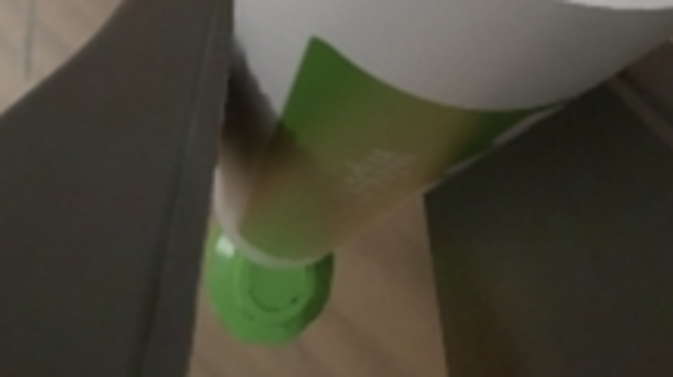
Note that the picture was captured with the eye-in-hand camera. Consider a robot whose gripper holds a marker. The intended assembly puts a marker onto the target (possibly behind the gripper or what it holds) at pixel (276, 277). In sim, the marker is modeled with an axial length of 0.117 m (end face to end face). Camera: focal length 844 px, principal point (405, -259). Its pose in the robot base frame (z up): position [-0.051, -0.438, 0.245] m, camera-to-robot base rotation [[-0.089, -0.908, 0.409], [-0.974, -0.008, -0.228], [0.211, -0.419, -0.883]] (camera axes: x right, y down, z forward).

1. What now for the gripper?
Tilt the marker's tail end 10 degrees down in the image, pivoting on its leading end. Shift the marker 10.9 mm down in the image. Then guide it straight on.
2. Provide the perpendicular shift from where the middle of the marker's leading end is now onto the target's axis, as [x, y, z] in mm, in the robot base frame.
[-10.9, 0.7, 0.0]
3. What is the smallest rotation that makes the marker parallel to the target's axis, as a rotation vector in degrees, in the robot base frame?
[-1, -10, 0]
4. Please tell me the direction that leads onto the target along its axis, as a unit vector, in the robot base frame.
[0.00, 0.00, -1.00]
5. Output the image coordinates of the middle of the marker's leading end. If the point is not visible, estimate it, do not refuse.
(288, 183)
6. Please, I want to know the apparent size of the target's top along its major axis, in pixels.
101
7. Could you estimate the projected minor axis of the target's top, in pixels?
84
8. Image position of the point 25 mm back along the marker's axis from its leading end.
(313, 142)
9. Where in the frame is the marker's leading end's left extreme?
(214, 184)
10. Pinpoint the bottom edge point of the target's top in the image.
(274, 329)
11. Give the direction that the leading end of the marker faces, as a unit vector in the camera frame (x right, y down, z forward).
[-0.20, 0.57, 0.80]
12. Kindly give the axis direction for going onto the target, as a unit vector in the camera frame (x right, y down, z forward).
[-0.21, 0.42, 0.88]
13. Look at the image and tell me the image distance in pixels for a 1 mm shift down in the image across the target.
9.4
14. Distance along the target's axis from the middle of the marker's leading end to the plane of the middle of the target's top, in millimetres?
Can't tell exactly when looking along the axis: about 4 to 18 mm. A look from the side would settle it.
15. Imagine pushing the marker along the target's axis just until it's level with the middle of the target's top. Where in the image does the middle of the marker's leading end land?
(280, 179)
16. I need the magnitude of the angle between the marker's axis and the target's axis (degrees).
10
